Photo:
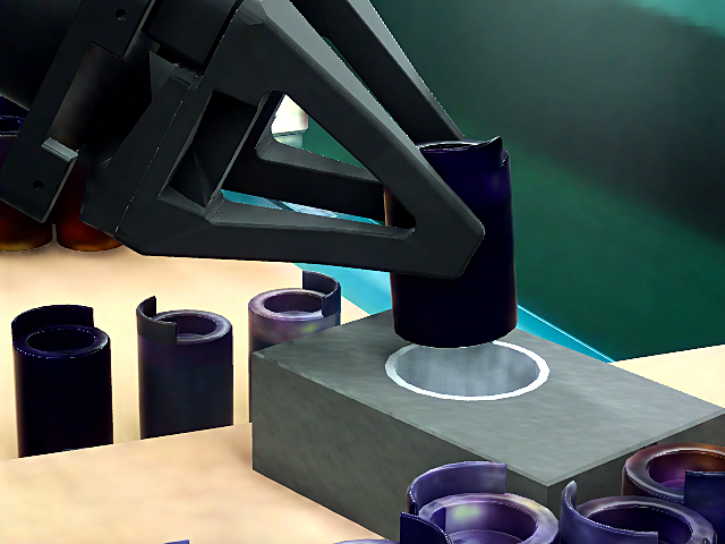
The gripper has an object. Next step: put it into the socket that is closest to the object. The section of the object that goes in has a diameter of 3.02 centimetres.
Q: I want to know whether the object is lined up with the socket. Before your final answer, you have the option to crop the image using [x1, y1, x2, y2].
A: [270, 20, 670, 420]
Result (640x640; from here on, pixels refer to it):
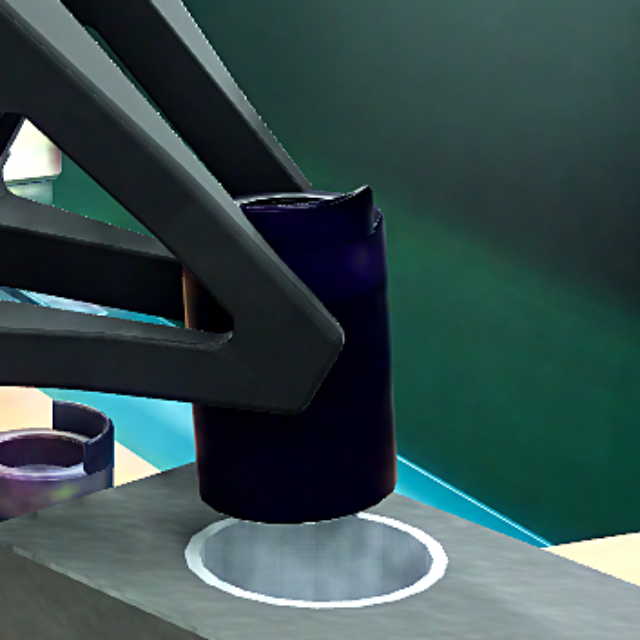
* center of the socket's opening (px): (316, 555)
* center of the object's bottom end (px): (297, 488)
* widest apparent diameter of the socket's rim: 231 px
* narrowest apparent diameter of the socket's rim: 88 px
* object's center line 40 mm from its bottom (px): (282, 238)
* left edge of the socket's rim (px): (198, 552)
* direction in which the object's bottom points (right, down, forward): [0.07, 0.94, 0.35]
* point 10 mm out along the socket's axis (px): (317, 495)
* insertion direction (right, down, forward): [-0.01, 0.94, 0.34]
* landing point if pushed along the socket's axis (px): (296, 548)

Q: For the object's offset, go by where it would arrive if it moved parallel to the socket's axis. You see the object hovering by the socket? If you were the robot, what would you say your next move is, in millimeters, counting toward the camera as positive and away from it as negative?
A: +3 mm

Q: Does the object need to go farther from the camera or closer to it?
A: Closer to the camera, by 3 mm.

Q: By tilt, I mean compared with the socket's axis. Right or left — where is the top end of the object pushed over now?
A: It is pushed over to the left.
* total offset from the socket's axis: 4 mm
